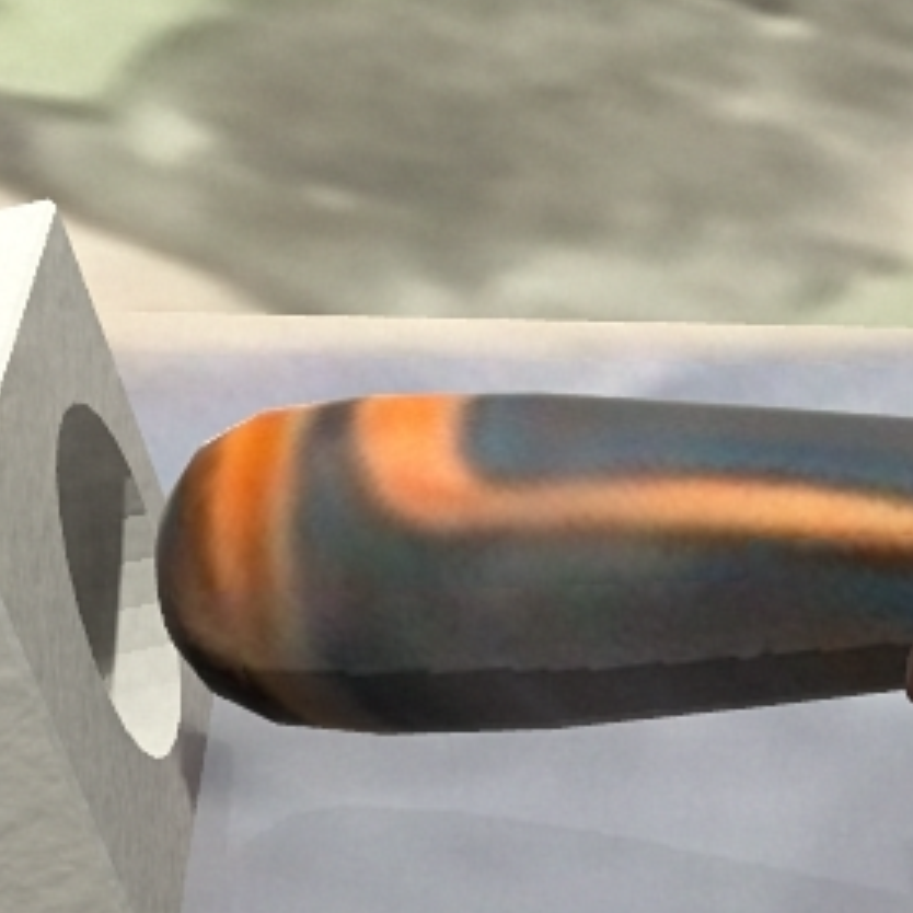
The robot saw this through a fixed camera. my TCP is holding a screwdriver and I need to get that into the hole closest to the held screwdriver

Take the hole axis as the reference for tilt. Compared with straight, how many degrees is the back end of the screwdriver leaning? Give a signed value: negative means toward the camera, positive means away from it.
-6°
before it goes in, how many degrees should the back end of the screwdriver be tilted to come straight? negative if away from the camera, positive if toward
-6°
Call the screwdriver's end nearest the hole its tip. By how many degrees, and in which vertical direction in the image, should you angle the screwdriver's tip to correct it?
10° down
